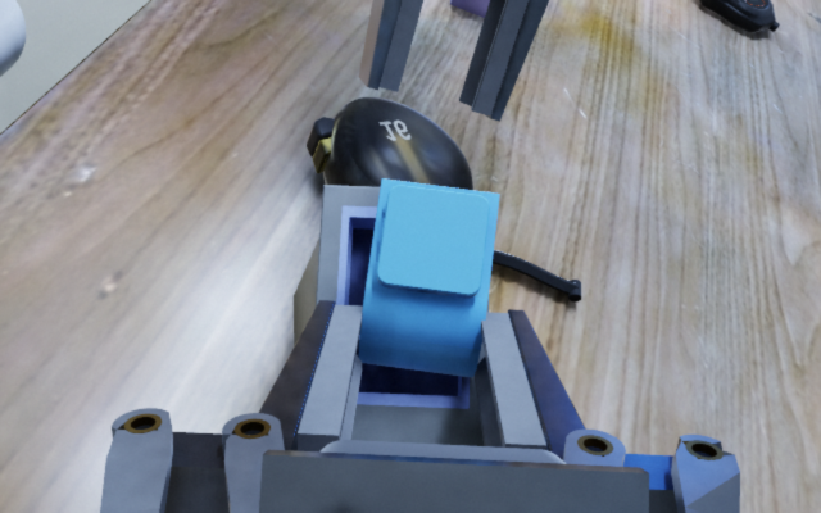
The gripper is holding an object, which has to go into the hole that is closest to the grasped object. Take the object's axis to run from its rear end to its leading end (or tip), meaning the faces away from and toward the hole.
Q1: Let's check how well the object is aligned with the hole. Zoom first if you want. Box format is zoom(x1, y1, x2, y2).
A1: zoom(240, 90, 660, 510)
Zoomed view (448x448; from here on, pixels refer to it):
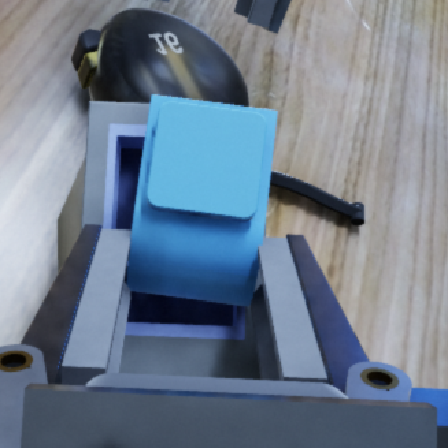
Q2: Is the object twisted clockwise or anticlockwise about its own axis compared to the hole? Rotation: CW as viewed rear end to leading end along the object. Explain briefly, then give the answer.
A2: Across its leading end, its midline runs from (140, 201) to (258, 217)
Matched to the hole, that would run from (140, 206) to (259, 211)
So it's rolled about 5° clockwise
So: clockwise
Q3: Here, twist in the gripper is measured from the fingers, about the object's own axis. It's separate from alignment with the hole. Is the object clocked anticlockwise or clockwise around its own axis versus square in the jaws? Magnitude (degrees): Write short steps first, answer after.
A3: Across its leading end, its midline runs from (140, 201) to (258, 217)
Square in the fingers, that would run from (140, 206) to (259, 212)
So it's rolled about 5° clockwise
So: 5° clockwise
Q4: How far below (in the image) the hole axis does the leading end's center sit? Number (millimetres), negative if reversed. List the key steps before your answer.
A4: Leading end at (199, 209), hole at (175, 228)
Gap along the axis ≈ 0.8 mm
Pushed straight in, it lands at (199, 209)
Its miss has a component of 19.1 px toward the top of the picture
Scale that way ≈ 3.72 px/mm
Offset = 19.1 / 3.72 = 5.1 mm
So: -5.1
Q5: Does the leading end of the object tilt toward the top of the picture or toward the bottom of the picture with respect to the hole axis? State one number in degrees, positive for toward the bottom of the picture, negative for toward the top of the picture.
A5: 1
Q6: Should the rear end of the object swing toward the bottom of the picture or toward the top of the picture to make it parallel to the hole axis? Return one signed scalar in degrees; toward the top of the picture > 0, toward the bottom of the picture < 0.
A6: -1
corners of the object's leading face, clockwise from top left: (153, 116), (268, 131), (248, 306), (127, 290)
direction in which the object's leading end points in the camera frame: [-0.01, 0.22, 0.98]
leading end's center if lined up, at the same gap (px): (175, 228)
